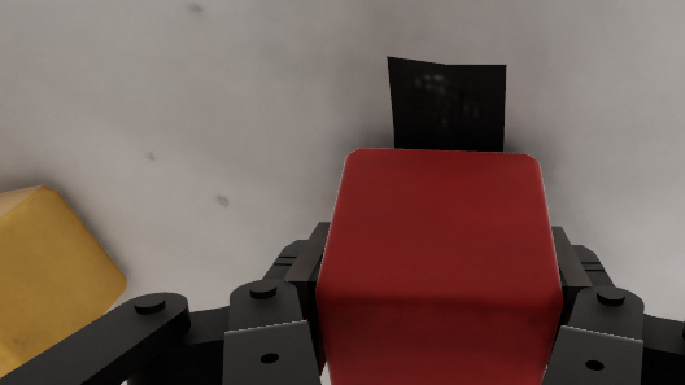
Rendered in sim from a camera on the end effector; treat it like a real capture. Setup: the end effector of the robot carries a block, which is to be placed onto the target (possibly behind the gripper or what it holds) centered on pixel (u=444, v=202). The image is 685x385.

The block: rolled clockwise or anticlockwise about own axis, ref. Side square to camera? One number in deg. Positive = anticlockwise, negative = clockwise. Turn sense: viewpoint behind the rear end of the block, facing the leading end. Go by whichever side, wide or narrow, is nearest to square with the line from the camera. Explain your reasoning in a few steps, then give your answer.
Across its leading end, its midline runs from [354, 212] to [527, 218]
Square to the camera, that would run from [354, 213] to [527, 217]
So it's rolled about 1° clockwise
Answer: -1

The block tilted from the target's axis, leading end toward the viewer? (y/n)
Yes

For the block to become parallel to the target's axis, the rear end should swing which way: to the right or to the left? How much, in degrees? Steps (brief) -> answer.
Leading end at [440, 215]
30 mm back along its center line: [438, 302]
If it were straight, that would be at [414, 292]
The difference has a component of 26.0 px to the right
At about 4.25 px/mm, that's 26.0 / 4.25 = 6.1 mm
Its rear end leans asin(6.1 / 30) = 12° that way, so its leading end points to the left
Answer: Left, 12°
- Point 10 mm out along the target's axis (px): [437, 224]
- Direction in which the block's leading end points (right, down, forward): [0.02, -0.66, 0.75]
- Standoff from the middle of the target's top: 6.7 mm
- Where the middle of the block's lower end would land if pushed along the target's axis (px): [445, 201]
